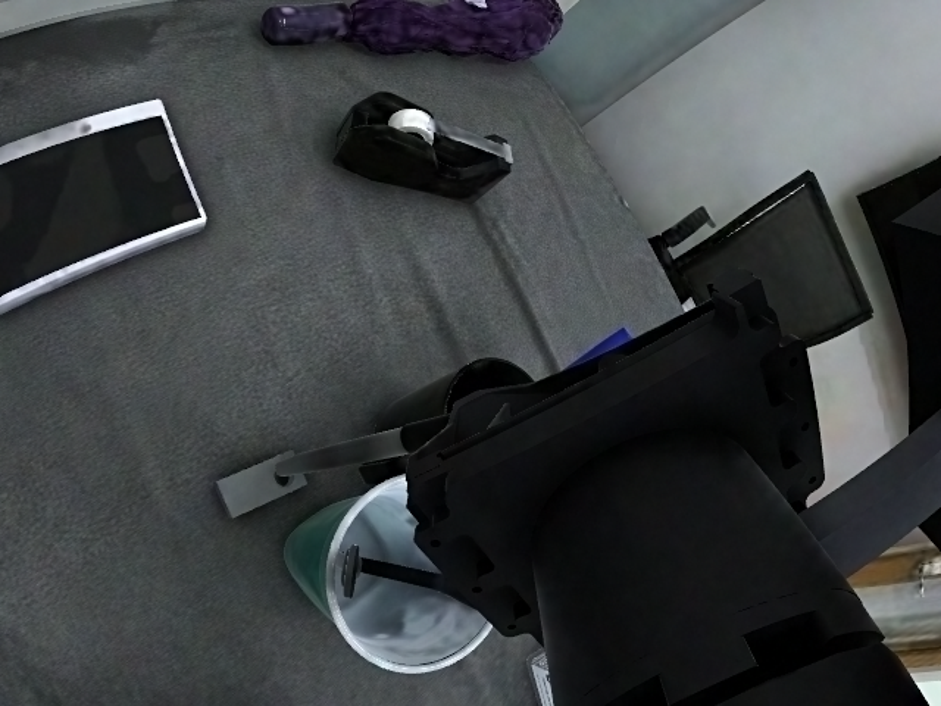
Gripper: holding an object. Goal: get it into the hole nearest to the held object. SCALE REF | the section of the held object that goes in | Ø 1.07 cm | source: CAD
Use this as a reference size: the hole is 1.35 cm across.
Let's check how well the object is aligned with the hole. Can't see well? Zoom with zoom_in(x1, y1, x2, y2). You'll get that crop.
zoom_in(200, 430, 350, 580)
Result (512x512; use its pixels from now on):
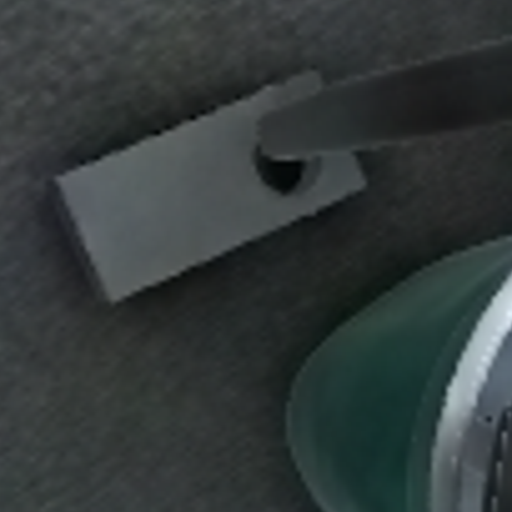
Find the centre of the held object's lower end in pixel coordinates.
[273, 136]
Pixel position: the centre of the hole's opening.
[288, 157]
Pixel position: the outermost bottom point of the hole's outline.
[285, 194]
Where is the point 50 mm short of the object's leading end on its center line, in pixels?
[449, 89]
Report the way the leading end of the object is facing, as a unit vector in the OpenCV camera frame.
[-0.81, 0.31, 0.50]
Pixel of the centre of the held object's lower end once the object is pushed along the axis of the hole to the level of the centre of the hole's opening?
[260, 139]
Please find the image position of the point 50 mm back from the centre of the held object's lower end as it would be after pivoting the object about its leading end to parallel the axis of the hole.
[350, 115]
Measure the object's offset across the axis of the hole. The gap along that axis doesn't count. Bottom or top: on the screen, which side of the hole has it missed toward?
top
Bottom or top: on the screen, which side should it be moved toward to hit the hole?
bottom
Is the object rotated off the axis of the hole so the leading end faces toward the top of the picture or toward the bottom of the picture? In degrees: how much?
Down, 7 degrees
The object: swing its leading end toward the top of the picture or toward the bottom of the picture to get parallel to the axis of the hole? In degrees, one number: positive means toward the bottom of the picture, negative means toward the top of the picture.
-7
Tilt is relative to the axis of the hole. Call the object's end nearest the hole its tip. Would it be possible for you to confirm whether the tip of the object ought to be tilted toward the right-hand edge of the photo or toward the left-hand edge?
It ought to be tilted toward the right-hand edge.
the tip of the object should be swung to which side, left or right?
right
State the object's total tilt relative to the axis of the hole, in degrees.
21 degrees
